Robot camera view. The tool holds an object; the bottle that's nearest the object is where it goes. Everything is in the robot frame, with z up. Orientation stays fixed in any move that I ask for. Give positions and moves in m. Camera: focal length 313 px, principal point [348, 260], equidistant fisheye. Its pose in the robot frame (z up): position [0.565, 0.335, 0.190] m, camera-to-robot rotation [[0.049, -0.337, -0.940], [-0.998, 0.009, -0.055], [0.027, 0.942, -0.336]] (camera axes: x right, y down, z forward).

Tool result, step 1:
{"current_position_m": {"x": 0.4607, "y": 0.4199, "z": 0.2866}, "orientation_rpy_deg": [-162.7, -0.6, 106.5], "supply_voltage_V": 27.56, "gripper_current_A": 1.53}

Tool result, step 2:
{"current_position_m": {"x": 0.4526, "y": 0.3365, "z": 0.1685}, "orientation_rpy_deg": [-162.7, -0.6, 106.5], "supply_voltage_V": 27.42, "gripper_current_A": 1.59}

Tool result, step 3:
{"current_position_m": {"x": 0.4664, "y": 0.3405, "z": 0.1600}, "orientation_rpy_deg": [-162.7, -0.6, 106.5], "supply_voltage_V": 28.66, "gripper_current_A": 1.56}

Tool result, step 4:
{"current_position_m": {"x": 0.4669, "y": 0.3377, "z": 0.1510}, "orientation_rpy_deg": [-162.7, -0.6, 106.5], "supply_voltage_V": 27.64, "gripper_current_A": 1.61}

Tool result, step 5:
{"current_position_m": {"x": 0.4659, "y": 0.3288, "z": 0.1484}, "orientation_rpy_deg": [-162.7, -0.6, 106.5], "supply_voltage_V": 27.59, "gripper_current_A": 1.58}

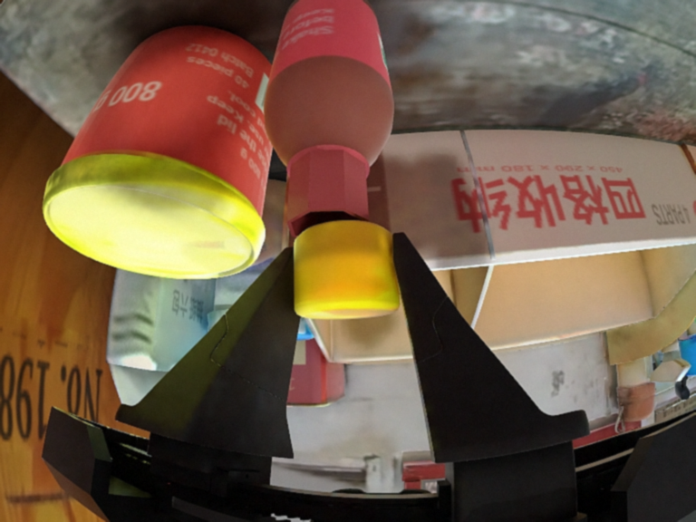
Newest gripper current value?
1.58 A

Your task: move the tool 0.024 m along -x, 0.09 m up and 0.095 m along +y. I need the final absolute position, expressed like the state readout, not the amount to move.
{"x": 0.4419, "y": 0.4238, "z": 0.2384}

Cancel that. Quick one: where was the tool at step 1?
{"x": 0.4607, "y": 0.4199, "z": 0.2866}

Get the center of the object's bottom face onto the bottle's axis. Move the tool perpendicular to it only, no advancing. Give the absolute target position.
{"x": 0.4684, "y": 0.3343, "z": 0.1484}
